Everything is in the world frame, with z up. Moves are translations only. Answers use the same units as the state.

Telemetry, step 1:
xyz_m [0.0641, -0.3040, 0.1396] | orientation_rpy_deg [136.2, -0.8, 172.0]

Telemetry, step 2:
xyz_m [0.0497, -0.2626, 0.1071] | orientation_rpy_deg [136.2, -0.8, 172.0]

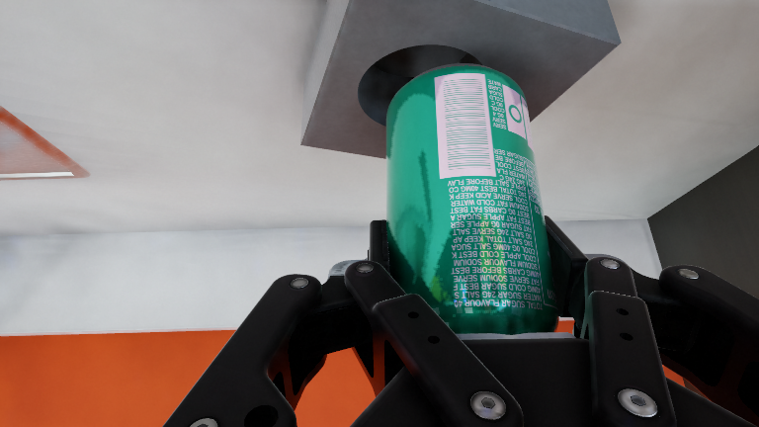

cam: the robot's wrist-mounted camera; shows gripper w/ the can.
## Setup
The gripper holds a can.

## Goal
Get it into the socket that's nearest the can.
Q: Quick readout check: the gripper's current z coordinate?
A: 0.1071
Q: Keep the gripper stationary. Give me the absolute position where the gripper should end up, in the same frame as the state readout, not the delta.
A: [0.0497, -0.2626, 0.1071]
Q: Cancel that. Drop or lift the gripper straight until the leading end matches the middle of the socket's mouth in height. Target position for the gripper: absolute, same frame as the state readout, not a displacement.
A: [0.0497, -0.2626, 0.0977]
